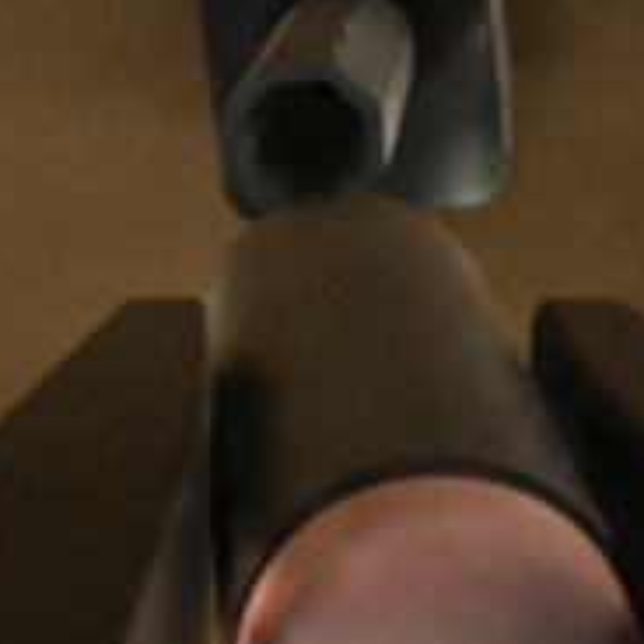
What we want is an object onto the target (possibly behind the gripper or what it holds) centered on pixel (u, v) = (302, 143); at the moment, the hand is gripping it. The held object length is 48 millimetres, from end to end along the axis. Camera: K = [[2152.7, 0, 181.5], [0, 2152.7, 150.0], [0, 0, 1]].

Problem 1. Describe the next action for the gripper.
Swing the object's rear end 9° left, pivoting on its leading end. Shift the object 6.1 mm left and 3.0 mm toward the top of the picture. Then guide it straight on.

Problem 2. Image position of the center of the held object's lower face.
(344, 336)

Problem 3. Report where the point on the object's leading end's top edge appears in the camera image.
(347, 192)

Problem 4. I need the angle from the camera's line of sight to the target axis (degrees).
14

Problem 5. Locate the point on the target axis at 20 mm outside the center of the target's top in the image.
(271, 211)

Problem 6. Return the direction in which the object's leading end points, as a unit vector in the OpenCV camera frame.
[-0.01, -0.21, 0.98]

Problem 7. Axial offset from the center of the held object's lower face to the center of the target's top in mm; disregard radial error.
Unclear when looking along the axis: about 34 to 51 mm. A side view would help.

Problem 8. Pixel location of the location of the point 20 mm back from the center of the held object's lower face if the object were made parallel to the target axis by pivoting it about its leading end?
(311, 461)

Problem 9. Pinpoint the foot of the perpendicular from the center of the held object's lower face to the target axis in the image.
(240, 281)

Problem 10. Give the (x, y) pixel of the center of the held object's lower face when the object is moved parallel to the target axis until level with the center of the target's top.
(384, 186)
